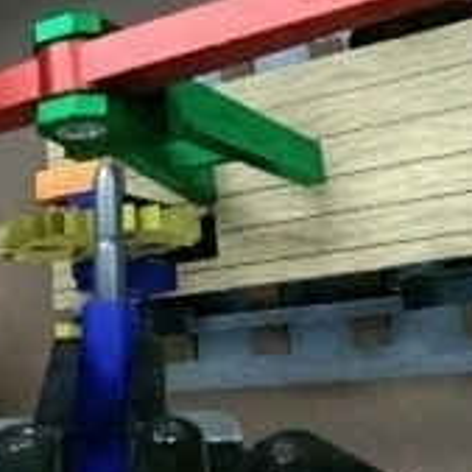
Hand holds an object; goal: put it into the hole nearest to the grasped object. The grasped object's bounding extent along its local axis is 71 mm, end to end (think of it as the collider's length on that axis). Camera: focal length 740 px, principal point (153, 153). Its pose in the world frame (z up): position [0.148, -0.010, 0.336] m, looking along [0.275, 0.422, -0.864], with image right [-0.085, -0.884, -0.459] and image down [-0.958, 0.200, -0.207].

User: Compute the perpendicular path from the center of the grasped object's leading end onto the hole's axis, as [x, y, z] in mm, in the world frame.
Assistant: [0.0, 6.1, 0.5]

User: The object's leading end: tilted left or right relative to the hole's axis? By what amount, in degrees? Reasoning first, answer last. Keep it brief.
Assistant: Leading end at (107, 166)
50 mm back along its center line: (111, 389)
If it were straight, that would be at (123, 388)
The difference has a component of 12.1 px left
At about 4.62 px/mm, that's 12.1 / 4.62 = 2.6 mm
Its back end leans asin(2.6 / 50) = 3° that way, so its leading end points right
Final answer: 3 degrees right

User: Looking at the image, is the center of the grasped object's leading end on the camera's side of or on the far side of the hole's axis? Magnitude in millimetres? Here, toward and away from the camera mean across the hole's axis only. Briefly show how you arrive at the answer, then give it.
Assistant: Leading end at (107, 166), hole at (81, 131)
Gap along the axis ≈ 9.9 mm
Pushed straight in, it lands at (104, 126)
Its miss has a component of 3.5 px towards the camera
Scale that way ≈ 1.28 px/mm
Offset = 3.5 / 1.28 = 2.7 mm
Final answer: 2.7 mm to the camera's side

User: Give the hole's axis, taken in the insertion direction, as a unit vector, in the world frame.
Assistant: [1.00, 0.00, 0.01]

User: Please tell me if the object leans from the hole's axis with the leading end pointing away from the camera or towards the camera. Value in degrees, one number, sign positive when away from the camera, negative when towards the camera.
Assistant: -1
